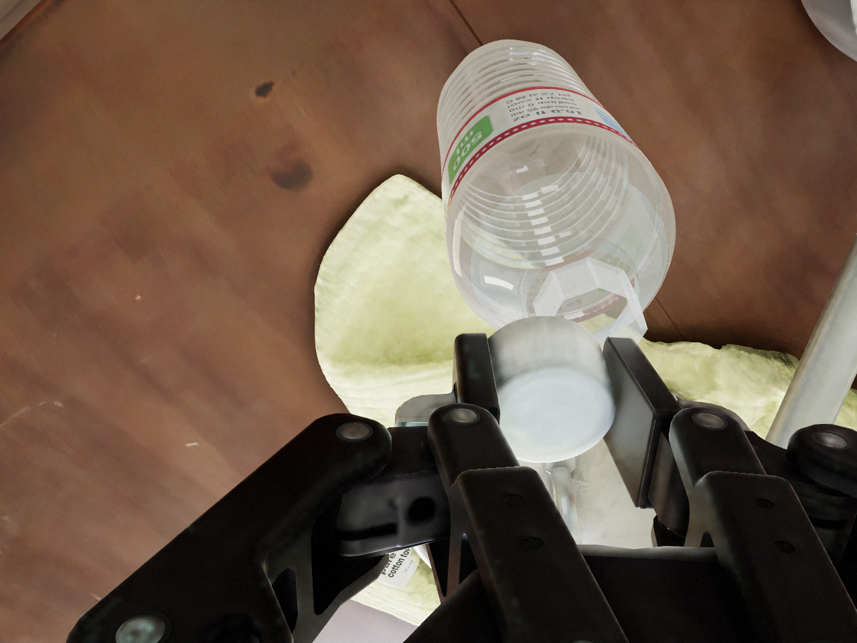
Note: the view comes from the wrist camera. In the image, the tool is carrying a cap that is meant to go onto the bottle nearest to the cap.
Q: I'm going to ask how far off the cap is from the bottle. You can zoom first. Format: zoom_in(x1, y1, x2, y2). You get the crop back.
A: zoom_in(350, 120, 710, 480)
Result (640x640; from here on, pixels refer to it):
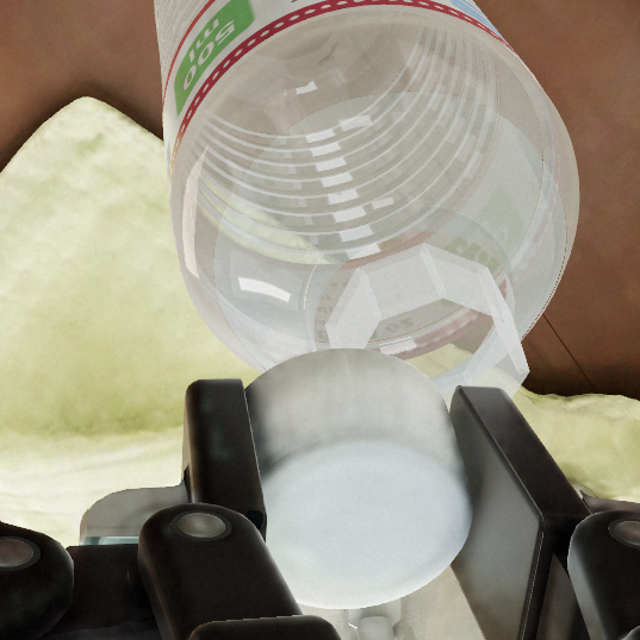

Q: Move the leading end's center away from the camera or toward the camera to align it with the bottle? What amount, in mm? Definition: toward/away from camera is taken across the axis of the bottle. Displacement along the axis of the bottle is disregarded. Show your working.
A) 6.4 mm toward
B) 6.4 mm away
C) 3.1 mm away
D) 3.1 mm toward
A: Leading end at [334, 440], bottle at [435, 372]
Gap along the axis ≈ 3.9 mm
Pushed straight on, it lands at [330, 424]
Its miss has a component of 19.5 px away from the camera
Scale that way ≈ 6.34 px/mm
Offset = 19.5 / 6.34 = 3.1 mm
Answer: D

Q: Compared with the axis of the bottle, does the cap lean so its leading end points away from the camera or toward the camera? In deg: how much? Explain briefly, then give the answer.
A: Leading end at [334, 440]
10 mm back along its center line: [345, 491]
If it were straight, that would be at [345, 486]
The difference has a component of 5.1 px away from the camera
At about 6.5 px/mm, that's 5.1 / 6.5 = 0.8 mm
Its back end leans asin(0.8 / 10) = 5° that way, so its leading end points toward the camera
Answer: toward, 5°

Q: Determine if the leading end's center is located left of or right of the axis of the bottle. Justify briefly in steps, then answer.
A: Leading end at [334, 440], bottle at [435, 372]
Gap along the axis ≈ 3.9 mm
Pushed straight on, it lands at [330, 424]
Its miss has a component of 115.6 px left
Scale that way ≈ 7.74 px/mm
Offset = 115.6 / 7.74 = 14.9 mm
Answer: left

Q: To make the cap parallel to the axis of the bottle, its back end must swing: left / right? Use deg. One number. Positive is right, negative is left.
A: +2

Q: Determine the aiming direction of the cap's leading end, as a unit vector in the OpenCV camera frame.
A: [-0.01, -0.58, 0.81]

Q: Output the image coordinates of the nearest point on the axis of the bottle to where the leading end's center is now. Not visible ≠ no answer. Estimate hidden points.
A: [441, 387]
